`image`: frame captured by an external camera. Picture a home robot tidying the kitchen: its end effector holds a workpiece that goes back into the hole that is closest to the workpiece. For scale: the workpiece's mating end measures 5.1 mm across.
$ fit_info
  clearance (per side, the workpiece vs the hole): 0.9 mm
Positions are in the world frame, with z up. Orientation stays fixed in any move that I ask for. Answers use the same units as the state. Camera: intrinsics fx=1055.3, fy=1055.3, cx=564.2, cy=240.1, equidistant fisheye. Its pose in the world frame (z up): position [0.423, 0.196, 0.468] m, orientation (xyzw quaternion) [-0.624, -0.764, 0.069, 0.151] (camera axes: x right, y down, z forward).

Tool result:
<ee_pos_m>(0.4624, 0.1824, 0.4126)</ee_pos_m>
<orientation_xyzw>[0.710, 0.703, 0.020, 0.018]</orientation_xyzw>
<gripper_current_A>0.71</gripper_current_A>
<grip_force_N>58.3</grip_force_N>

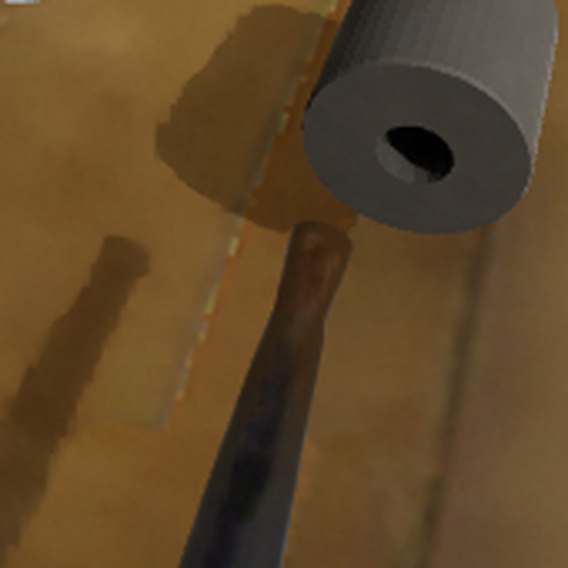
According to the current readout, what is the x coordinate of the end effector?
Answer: 0.4624 m
